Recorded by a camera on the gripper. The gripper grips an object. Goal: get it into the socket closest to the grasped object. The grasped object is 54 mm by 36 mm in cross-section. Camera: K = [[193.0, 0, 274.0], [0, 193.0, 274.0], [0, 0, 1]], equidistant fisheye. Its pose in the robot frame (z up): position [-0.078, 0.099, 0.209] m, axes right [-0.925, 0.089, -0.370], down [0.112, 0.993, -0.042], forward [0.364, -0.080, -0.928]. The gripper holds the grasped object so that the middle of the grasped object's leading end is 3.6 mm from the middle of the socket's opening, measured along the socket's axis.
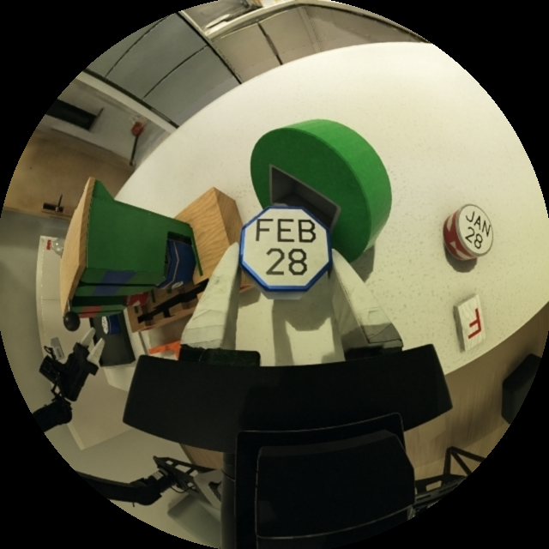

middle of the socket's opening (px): [299, 204]
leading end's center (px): [311, 230]
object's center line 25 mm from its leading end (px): [286, 253]
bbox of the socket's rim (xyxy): [271, 166, 337, 243]
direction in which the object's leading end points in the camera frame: [0.71, -0.68, 0.18]
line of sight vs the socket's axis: 54°
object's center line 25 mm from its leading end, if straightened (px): [286, 250]
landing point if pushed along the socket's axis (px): [314, 227]

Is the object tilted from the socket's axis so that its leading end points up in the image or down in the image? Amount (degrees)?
3° up

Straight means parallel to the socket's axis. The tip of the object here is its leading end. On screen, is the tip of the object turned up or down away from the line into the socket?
up

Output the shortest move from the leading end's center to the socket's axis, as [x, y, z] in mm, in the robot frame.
[7.0, -16.0, 9.4]

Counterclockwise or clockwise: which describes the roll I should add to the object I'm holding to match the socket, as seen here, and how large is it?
Counterclockwise, 7°.

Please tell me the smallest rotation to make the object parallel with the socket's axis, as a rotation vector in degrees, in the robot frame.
[5, -5, 0]

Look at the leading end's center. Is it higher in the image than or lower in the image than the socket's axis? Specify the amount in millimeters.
19.7 mm lower

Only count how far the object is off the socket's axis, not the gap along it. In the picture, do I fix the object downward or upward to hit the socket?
Fix it upward in the picture.

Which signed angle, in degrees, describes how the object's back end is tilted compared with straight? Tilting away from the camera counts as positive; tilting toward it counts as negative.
+6°

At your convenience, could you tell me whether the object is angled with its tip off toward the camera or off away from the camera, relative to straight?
Toward

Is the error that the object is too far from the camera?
Yes
